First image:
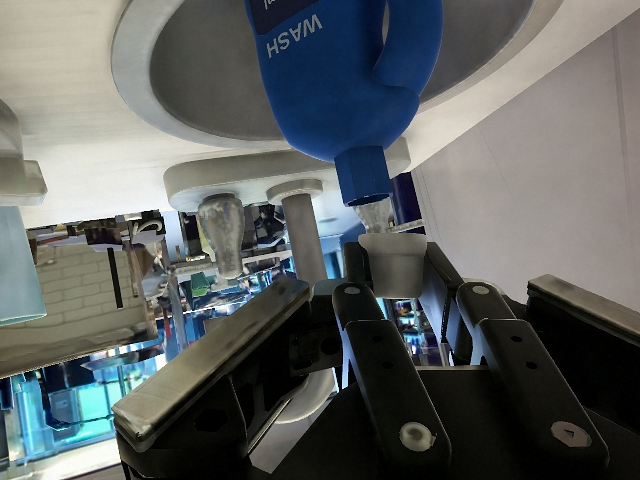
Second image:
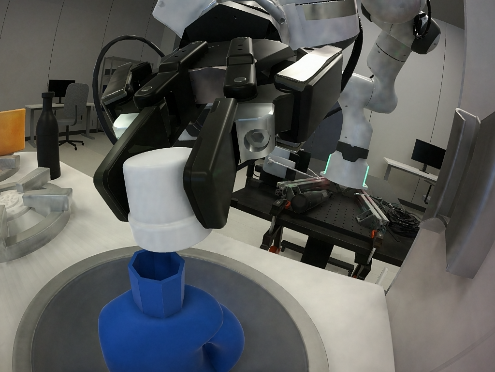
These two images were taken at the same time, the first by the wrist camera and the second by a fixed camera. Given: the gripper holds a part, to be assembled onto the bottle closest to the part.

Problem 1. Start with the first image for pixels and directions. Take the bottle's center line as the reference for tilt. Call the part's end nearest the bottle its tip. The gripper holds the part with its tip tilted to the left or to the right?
The tip is tilted to the right.
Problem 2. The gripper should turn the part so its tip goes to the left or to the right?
So the tip goes to the left.
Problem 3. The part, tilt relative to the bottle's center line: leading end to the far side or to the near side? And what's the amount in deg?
0°
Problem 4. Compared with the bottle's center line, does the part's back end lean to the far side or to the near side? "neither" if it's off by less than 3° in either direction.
neither
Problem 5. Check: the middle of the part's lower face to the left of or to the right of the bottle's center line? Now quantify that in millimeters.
Right, 6 mm
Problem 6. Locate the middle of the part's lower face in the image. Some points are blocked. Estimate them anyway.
(392, 235)
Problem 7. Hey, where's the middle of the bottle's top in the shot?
(368, 200)
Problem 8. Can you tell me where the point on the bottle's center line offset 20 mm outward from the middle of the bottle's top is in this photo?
(380, 251)
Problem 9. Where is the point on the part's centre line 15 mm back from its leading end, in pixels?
(392, 275)
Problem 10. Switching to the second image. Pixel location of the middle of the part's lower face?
(173, 228)
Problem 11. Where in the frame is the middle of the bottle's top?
(156, 263)
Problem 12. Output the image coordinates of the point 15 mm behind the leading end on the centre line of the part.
(164, 182)
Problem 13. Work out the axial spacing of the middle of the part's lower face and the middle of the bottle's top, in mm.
15 mm
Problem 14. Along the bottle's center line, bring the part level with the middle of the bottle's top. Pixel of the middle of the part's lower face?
(172, 265)
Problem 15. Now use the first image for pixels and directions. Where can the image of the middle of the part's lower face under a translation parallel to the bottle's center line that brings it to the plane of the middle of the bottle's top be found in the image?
(383, 196)
